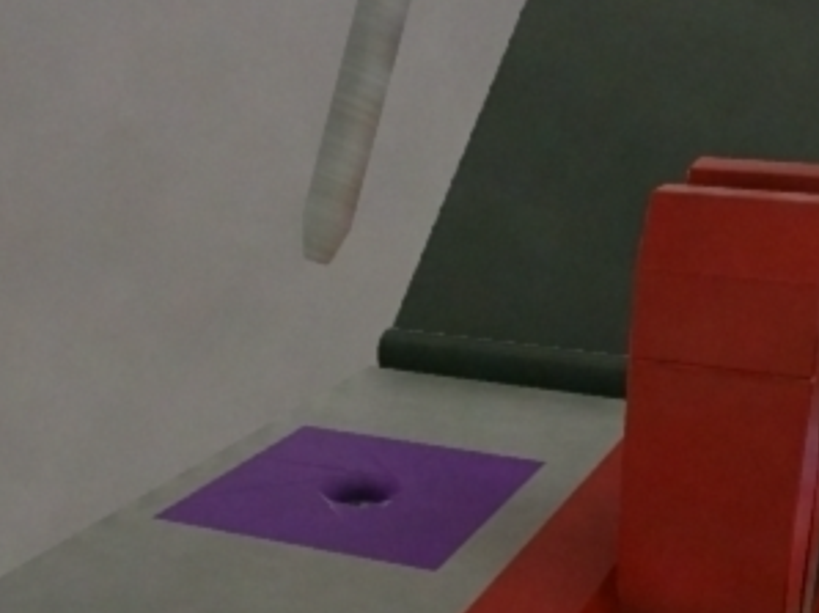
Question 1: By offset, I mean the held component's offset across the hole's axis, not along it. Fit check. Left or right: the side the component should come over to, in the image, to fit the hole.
Right
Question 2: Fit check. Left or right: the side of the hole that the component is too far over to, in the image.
Left
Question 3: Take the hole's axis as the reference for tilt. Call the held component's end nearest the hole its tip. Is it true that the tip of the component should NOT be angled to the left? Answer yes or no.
yes
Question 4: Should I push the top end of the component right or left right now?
Left
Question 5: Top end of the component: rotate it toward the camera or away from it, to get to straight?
Toward
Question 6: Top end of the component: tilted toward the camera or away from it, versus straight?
Away
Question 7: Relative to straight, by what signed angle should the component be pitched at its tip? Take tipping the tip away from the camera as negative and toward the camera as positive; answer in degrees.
-10.9°
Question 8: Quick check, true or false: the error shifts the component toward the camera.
True
